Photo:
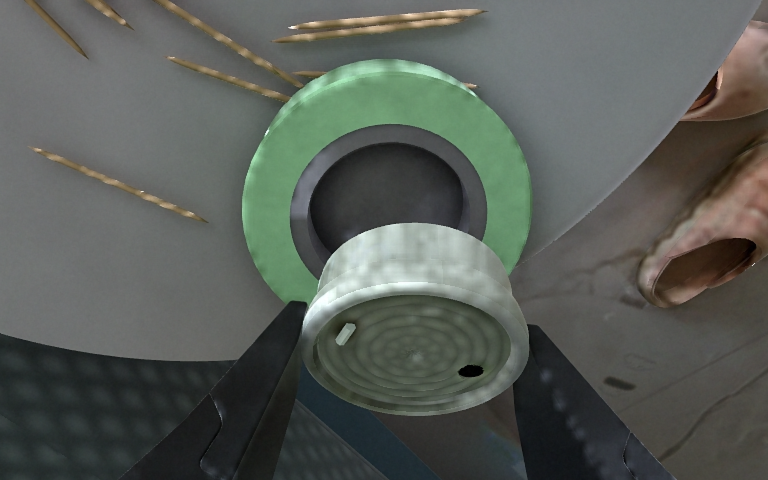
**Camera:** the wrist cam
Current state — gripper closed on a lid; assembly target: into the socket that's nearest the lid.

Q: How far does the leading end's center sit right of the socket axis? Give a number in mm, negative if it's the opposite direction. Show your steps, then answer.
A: Leading end at [413, 292], socket at [389, 221]
Gap along the axis ≈ 41.8 mm
Pushed straight in, it lands at [399, 223]
Its miss has a component of 9.7 px right
Scale that way ≈ 3.15 px/mm
Offset = 9.7 / 3.15 = 3.1 mm
So: 3.1
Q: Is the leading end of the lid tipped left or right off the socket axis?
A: Right
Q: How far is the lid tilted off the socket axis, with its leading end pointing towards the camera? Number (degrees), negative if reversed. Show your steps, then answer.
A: Leading end at [413, 292]
20 mm back along its center line: [413, 360]
If it were straight, that would be at [423, 341]
The difference has a component of 20.3 px away from the camera
At about 3.66 px/mm, that's 20.3 / 3.66 = 5.5 mm
Its tail end leans asin(5.5 / 20) = 16° that way, so its leading end points towards the camera
So: 16
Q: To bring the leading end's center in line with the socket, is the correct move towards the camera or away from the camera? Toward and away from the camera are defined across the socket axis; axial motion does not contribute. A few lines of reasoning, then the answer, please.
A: Leading end at [413, 292], socket at [389, 221]
Gap along the axis ≈ 41.8 mm
Pushed straight in, it lands at [399, 223]
Its miss has a component of 3.2 px away from the camera
Scale that way ≈ 2.86 px/mm
Offset = 3.2 / 2.86 = 1.1 mm
So: Towards
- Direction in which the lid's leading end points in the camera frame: [0.04, -0.69, 0.72]
